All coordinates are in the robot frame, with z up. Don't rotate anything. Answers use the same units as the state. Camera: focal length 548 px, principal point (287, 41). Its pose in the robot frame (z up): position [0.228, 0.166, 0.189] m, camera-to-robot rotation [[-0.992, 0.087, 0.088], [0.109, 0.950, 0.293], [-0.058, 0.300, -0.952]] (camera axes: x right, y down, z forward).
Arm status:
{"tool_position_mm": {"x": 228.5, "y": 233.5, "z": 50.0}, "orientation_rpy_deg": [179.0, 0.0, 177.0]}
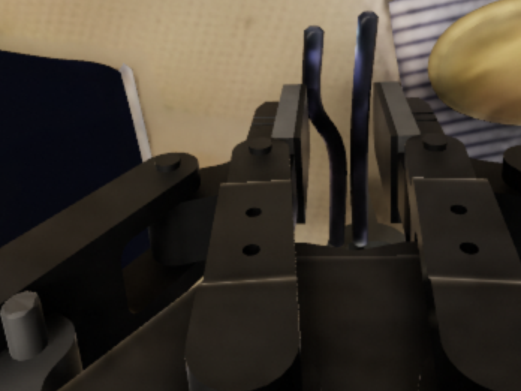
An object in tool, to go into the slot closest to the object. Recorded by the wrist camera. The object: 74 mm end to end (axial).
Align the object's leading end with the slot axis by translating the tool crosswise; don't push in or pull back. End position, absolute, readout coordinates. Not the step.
{"x": 222.0, "y": 233.9, "z": 48.9}
